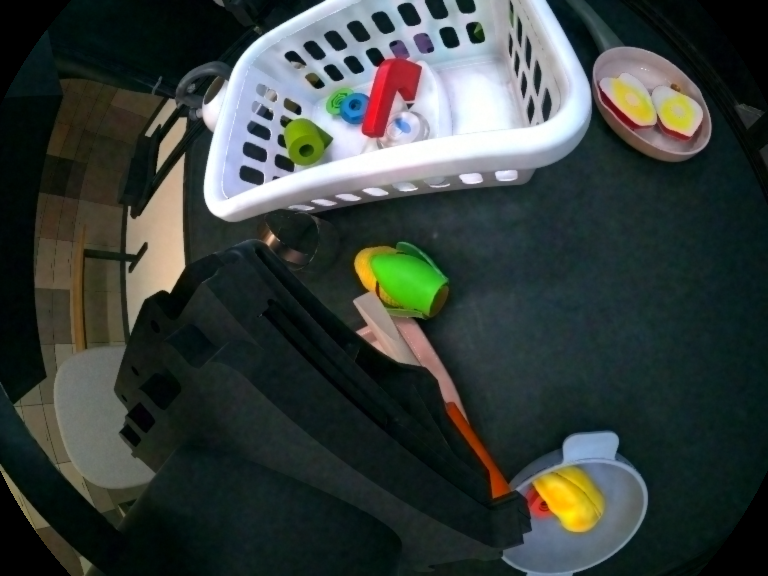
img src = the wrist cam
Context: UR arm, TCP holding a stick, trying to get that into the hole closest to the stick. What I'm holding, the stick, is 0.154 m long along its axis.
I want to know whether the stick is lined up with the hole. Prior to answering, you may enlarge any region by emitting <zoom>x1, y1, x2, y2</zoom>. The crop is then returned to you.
<zoom>150, 60, 530, 440</zoom>
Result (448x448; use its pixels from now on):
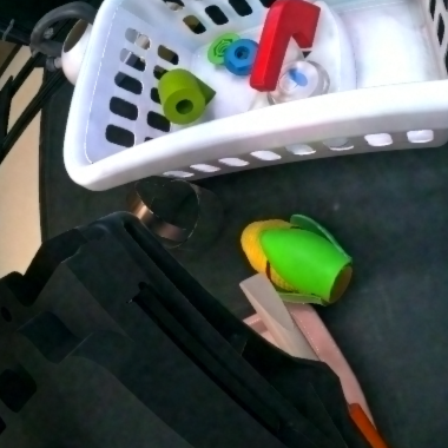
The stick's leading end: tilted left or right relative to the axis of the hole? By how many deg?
Left, 10°
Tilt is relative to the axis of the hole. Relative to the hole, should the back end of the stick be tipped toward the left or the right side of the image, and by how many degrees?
Toward the left side, 10 degrees
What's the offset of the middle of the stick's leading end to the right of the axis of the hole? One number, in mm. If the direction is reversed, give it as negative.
0
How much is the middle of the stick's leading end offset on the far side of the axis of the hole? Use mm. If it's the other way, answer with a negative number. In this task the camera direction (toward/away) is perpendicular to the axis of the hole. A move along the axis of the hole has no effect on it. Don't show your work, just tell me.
2
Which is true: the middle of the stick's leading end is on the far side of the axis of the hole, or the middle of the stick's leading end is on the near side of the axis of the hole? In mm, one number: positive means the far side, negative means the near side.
2
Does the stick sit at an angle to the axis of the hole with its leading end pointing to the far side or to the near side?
Near side
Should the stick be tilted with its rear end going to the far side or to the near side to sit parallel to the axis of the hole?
Near side
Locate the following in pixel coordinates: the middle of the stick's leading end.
(251, 277)
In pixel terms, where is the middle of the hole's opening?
(184, 106)
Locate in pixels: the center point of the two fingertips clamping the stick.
(315, 377)
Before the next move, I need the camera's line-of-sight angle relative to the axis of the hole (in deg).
30°
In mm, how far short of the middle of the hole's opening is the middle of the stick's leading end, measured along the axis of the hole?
157 mm
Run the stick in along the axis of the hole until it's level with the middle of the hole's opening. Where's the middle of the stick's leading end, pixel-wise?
(185, 108)
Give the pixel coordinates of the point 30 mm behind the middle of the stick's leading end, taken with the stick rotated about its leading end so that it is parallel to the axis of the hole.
(274, 334)
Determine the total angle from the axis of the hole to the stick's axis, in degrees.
21°
